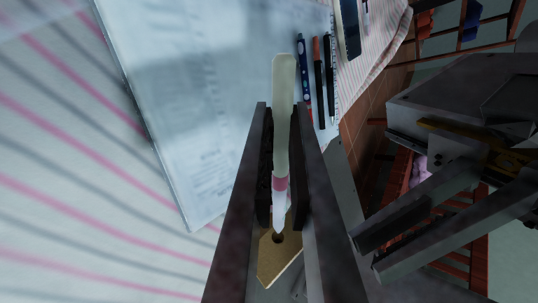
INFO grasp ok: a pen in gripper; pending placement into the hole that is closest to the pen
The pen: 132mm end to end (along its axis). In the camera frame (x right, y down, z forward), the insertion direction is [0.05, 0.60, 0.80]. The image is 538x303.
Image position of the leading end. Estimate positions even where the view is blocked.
x=278, y=231
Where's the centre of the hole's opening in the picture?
x=277, y=237
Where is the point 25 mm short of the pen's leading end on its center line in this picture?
x=278, y=216
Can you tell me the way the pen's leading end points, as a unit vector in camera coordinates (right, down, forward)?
[0.02, 0.75, 0.66]
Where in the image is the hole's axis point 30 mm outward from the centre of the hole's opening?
x=277, y=228
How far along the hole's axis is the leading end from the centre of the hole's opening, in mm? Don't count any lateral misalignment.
Unclear when looking along the axis: probably 13 to 32 mm. A side view would settle it.
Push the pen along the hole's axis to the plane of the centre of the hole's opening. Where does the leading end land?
x=278, y=236
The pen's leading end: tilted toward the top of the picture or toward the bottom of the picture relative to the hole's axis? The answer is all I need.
Down
